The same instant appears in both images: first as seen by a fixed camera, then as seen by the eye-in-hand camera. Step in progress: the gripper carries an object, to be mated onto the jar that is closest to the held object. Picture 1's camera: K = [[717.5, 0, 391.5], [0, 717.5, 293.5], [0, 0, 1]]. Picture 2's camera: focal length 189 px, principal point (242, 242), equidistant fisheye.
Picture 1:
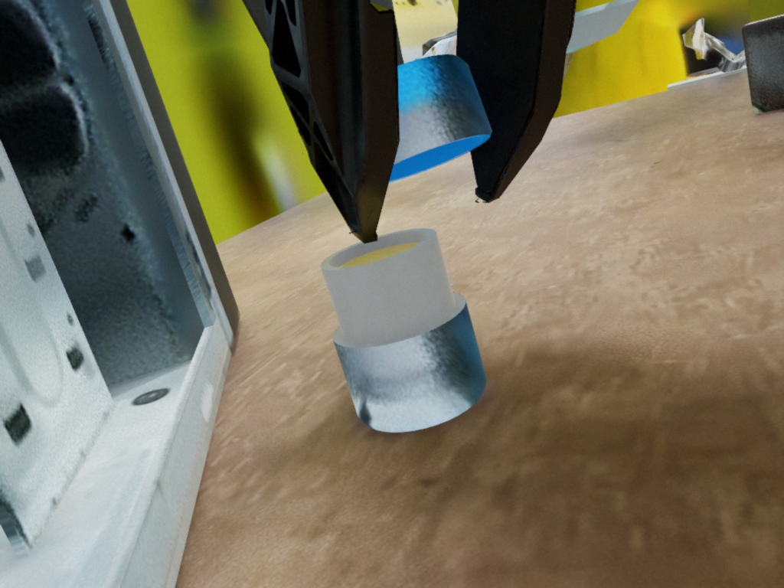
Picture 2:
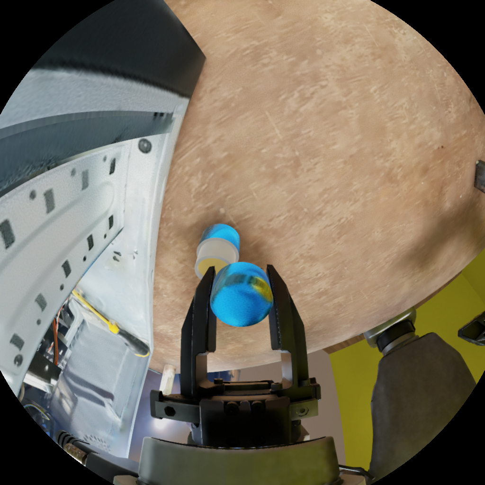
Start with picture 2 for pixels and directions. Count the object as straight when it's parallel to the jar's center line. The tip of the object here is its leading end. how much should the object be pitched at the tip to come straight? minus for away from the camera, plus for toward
+15°
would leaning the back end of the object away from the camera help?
yes
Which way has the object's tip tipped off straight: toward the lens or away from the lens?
Away from the lens, by 15°.
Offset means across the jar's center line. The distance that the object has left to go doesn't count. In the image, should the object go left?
Yes
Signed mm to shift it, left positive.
18.1 mm
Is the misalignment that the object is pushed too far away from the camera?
No
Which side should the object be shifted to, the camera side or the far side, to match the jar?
The far side, 4.5 mm.
